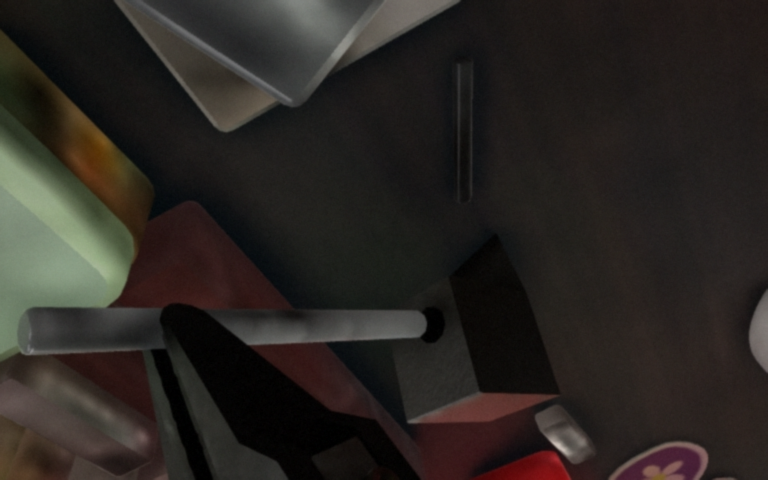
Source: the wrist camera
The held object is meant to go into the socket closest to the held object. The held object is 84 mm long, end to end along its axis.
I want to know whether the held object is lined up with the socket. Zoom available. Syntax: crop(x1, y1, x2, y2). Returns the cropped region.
crop(300, 260, 490, 450)
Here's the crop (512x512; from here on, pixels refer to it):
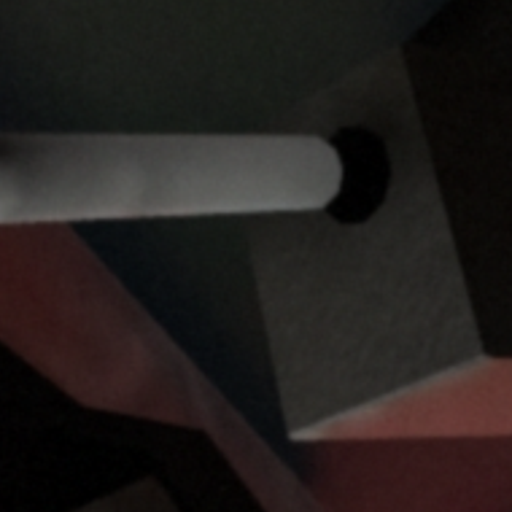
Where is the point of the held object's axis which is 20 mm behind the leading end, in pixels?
(160, 175)
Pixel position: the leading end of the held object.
(317, 172)
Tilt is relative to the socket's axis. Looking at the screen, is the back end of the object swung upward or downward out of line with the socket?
downward
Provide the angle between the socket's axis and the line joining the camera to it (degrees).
43 degrees
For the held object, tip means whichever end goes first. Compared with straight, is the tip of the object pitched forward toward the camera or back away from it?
The tip is pitched back away from the camera.
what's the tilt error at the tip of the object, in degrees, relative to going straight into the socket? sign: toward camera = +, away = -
-6°
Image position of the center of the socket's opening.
(352, 174)
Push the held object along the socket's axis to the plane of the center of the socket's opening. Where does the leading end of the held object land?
(332, 174)
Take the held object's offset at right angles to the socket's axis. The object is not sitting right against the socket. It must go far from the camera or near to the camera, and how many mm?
Near to the camera, by 2.4 mm.
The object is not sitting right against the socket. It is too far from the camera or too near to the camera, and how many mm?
Too far from the camera, by 2.4 mm.
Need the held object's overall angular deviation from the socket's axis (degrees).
8 degrees
